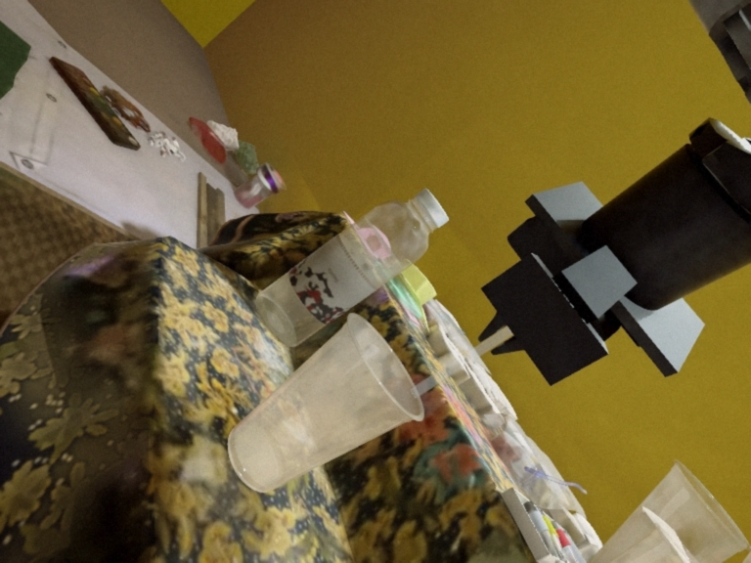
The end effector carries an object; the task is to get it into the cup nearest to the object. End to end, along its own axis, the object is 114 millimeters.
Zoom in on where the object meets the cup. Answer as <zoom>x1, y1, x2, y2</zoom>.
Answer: <zoom>340, 290, 600, 550</zoom>
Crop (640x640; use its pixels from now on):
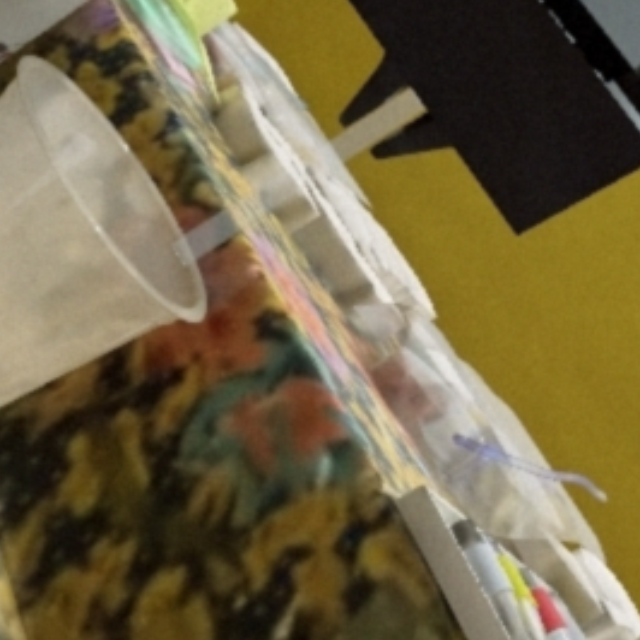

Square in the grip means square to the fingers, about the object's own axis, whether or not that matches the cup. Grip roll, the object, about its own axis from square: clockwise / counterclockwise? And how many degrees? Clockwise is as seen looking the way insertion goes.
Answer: Unclear from this view: somewhere between 29° clockwise and 12° counterclockwise. I'd look again from closer, or from another side.

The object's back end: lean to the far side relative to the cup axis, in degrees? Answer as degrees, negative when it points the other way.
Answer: 24
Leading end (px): (177, 255)
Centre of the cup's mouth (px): (116, 181)
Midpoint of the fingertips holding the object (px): (366, 132)
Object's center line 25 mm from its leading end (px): (254, 205)
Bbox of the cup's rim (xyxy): [29, 66, 200, 306]
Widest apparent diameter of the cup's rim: 289 px
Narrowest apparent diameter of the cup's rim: 66 px
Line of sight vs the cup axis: 77°
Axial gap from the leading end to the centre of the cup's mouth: 2.5 mm
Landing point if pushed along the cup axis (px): (169, 261)
